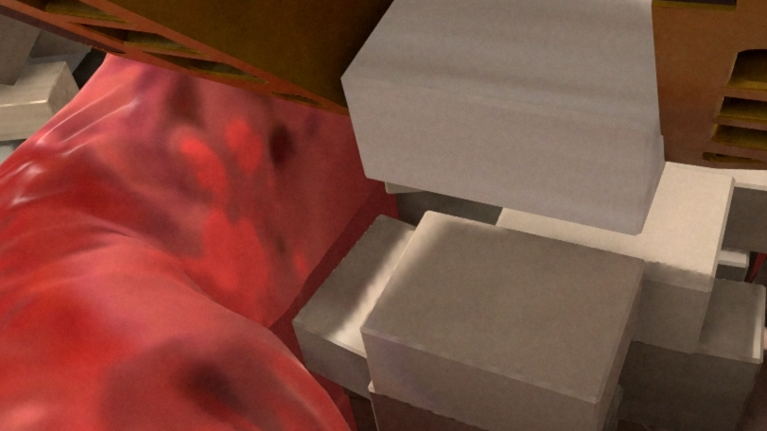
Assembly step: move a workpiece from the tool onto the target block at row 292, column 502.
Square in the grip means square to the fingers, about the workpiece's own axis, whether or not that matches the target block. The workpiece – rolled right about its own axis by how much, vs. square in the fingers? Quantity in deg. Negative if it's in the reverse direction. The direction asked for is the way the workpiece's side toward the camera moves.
-1
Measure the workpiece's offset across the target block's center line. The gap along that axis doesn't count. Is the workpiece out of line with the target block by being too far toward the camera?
No
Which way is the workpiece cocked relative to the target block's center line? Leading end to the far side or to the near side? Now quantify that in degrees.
far side, 4°
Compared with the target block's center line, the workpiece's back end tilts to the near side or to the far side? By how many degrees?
near side, 4°
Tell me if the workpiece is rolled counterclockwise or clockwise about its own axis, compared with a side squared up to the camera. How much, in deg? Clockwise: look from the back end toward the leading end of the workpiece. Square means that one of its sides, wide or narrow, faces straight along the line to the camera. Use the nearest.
clockwise, 20°
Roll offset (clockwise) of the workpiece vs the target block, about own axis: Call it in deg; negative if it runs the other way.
1
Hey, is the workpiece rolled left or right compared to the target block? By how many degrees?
left, 1°
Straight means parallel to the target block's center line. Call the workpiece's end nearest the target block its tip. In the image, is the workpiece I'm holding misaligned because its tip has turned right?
Yes
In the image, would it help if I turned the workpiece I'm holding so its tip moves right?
No
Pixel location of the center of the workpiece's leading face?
[526, 134]
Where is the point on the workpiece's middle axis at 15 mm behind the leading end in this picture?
[523, 41]
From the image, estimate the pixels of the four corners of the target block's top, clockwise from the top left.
[426, 206], [649, 256], [600, 404], [355, 328]
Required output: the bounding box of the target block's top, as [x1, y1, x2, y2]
[355, 206, 649, 404]
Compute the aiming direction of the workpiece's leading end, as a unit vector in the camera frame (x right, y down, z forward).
[0.22, 0.62, 0.75]
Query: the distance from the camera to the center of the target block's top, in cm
12.5 cm
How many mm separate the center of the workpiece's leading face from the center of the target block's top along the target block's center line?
24.7 mm
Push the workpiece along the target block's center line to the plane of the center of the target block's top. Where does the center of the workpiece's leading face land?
[524, 259]
